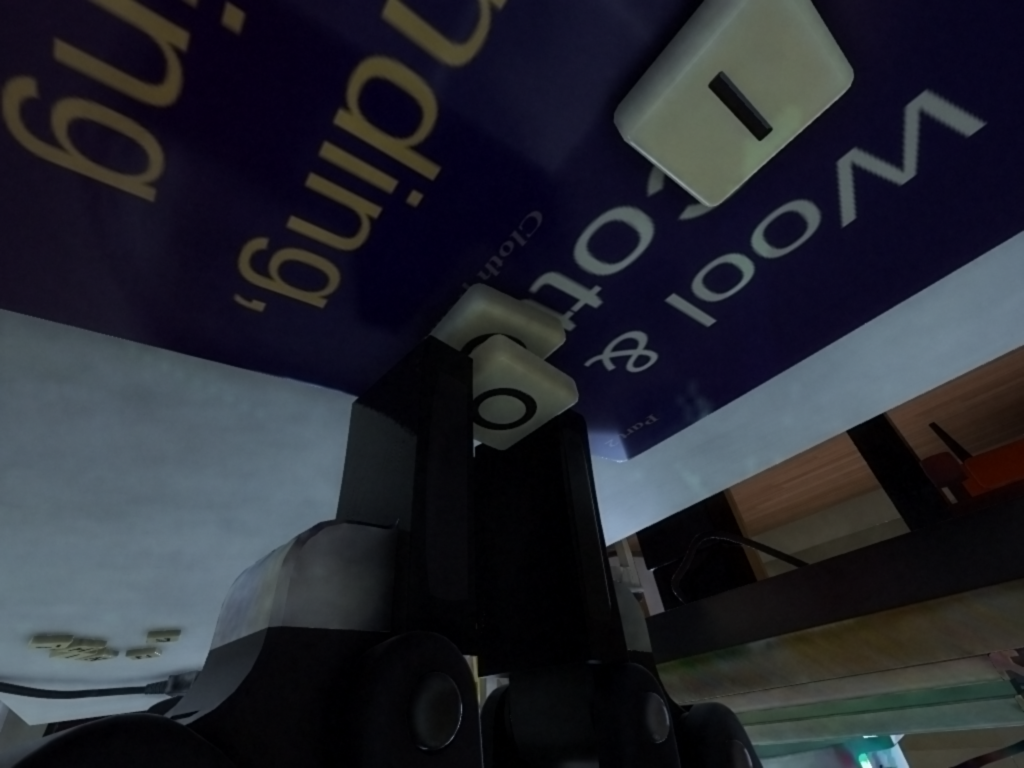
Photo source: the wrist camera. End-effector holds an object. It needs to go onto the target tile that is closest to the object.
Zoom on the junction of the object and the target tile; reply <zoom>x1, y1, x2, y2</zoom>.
<zoom>270, 140, 570, 440</zoom>
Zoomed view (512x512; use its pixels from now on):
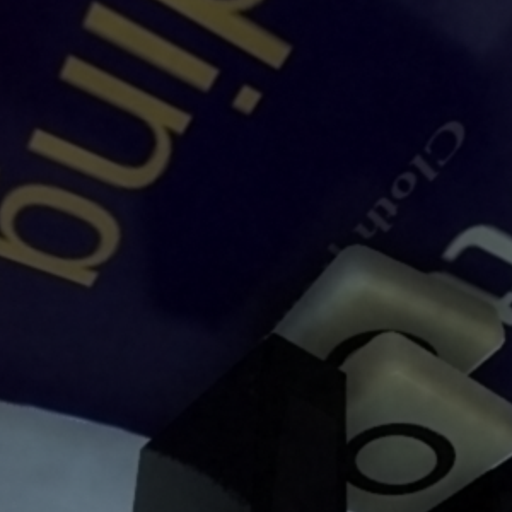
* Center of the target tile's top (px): (380, 368)
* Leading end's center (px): (391, 425)
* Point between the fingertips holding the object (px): (351, 462)
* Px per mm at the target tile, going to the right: 10.1
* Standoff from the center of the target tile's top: 5.2 mm
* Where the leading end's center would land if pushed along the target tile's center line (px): (383, 383)
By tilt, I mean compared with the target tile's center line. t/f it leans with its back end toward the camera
true
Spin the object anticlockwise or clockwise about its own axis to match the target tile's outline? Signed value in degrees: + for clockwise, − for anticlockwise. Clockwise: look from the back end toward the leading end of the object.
-7.3
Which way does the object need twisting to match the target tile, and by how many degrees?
Counterclockwise, 7.3°
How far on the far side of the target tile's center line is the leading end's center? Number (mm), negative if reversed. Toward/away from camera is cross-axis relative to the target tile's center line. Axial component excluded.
+2.7
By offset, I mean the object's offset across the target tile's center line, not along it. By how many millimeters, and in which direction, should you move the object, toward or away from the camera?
2.7 mm toward the camera
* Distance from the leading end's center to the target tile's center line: 2.7 mm
